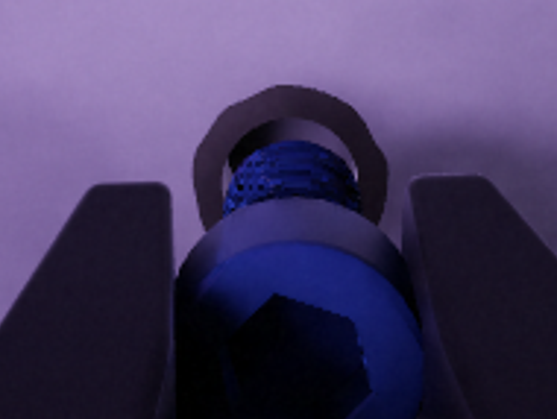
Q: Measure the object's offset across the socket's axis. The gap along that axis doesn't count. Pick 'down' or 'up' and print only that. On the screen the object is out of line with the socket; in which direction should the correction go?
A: down
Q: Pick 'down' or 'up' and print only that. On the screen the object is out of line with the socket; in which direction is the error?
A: up
